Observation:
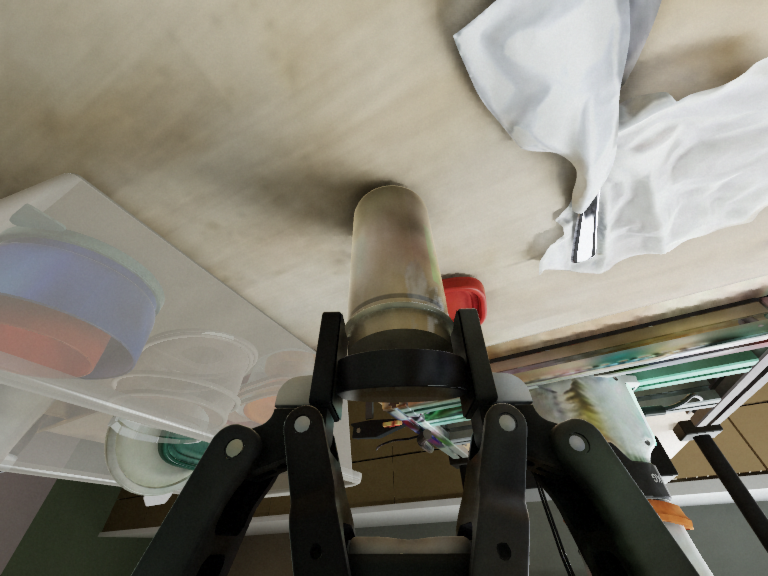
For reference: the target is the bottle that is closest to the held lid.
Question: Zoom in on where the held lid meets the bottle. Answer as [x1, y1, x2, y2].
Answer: [270, 230, 490, 450]
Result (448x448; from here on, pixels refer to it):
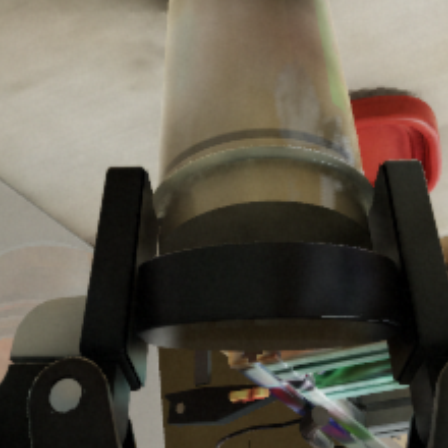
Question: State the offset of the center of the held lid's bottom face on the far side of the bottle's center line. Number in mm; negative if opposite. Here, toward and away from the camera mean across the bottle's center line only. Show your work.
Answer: Leading end at (264, 275), bottle at (265, 260)
Gap along the axis ≈ 7.4 mm
Pushed straight on, it lands at (262, 240)
Its miss has a component of 19.6 px toward the camera
Scale that way ≈ 2.42 px/mm
Offset = 19.6 / 2.42 = 8.1 mm
So: -8.1
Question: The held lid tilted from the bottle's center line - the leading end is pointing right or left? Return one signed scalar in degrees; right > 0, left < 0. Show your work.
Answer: Leading end at (264, 275)
10 mm back along its center line: (266, 329)
If it were straight, that would be at (267, 325)
The difference has a component of 1.6 px left
At about 5.46 px/mm, that's 1.6 / 5.46 = 0.3 mm
Its back end leans asin(0.3 / 10) = 2° that way, so its leading end points right
So: 2
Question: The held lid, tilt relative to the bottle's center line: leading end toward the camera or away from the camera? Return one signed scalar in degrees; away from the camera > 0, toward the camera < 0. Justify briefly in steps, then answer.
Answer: Leading end at (264, 275)
10 mm back along its center line: (266, 329)
If it were straight, that would be at (267, 325)
The difference has a component of 5.7 px away from the camera
At about 2.2 px/mm, that's 5.7 / 2.2 = 2.6 mm
Its back end leans asin(2.6 / 10) = 15° that way, so its leading end points toward the camera
So: -15
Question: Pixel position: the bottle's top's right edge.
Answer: (373, 254)
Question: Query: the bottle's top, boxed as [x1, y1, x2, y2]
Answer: [158, 200, 371, 306]
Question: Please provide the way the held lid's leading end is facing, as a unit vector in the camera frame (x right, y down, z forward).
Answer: [-0.01, -0.90, 0.44]
